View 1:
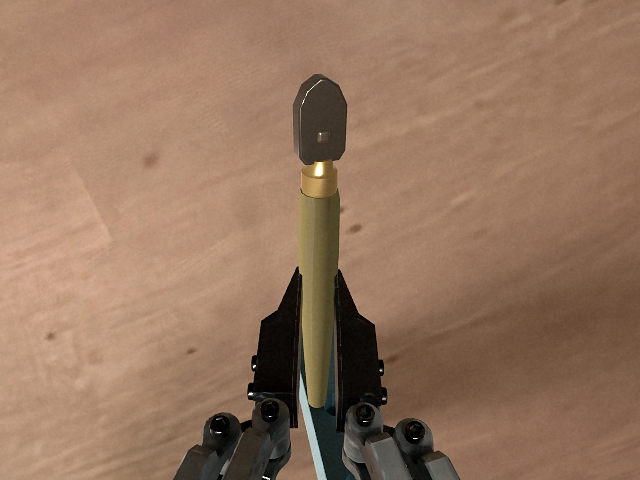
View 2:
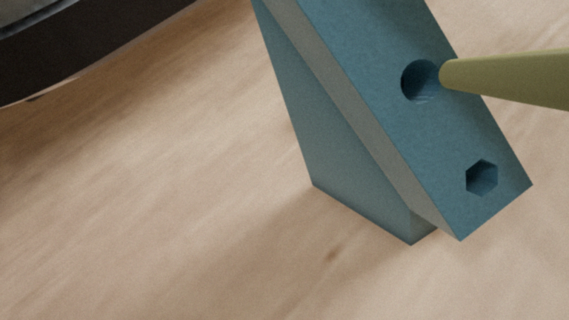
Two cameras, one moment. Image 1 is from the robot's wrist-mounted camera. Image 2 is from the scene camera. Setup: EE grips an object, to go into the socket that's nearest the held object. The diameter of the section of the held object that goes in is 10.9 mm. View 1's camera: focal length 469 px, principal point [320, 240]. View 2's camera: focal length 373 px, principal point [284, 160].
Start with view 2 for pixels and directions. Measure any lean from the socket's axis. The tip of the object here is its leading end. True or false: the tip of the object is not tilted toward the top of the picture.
False
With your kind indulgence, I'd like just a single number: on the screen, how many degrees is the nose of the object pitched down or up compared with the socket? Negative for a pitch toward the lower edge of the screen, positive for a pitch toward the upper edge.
+4°
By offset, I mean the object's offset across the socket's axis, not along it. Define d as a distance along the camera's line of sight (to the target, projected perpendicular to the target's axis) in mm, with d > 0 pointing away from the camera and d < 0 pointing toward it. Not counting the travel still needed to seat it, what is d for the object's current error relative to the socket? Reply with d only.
9.6
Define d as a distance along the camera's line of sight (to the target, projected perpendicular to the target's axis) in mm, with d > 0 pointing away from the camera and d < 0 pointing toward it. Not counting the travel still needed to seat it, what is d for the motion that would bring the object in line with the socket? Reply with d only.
-9.6
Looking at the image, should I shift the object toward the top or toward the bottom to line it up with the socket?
Shift it toward the bottom of the image.
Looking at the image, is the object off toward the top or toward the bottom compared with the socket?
It's off toward the top of the image.
